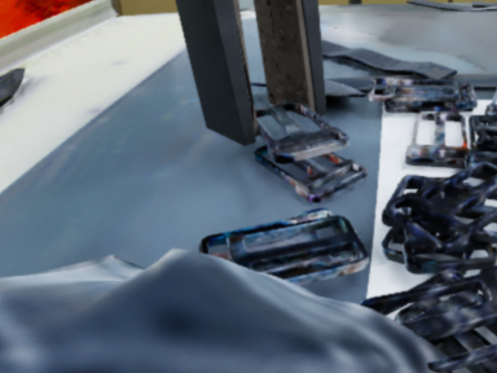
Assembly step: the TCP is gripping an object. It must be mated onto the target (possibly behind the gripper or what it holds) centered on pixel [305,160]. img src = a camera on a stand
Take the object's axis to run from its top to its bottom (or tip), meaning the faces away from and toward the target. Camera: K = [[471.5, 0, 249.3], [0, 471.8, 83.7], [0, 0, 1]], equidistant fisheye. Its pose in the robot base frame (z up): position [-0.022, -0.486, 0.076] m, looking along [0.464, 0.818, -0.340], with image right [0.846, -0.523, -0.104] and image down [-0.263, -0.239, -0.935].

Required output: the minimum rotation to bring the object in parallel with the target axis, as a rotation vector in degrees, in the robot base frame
[1, 0, 0]

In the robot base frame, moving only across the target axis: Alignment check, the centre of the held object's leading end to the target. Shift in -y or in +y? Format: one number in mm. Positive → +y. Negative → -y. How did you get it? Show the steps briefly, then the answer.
Move right ≈ 3.4 mm, along [0.82, -0.58, 0.00]
Move away from the camera ≈ 0.1 mm, along [0.58, 0.82, 0.00]
y: 3.4 × -0.58 + 0.1 × 0.82 = -1.9 mm
So: -1.9

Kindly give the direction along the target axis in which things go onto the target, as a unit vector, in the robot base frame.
[0.00, 0.00, -1.00]

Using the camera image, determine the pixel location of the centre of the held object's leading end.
[292, 131]

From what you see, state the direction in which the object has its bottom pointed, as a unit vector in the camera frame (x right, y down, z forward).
[0.12, 0.94, 0.32]

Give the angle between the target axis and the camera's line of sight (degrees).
60 degrees

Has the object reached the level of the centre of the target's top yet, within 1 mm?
no

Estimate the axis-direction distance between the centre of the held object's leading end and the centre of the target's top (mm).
10.4 mm

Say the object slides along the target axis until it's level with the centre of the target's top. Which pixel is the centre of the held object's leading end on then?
[295, 161]
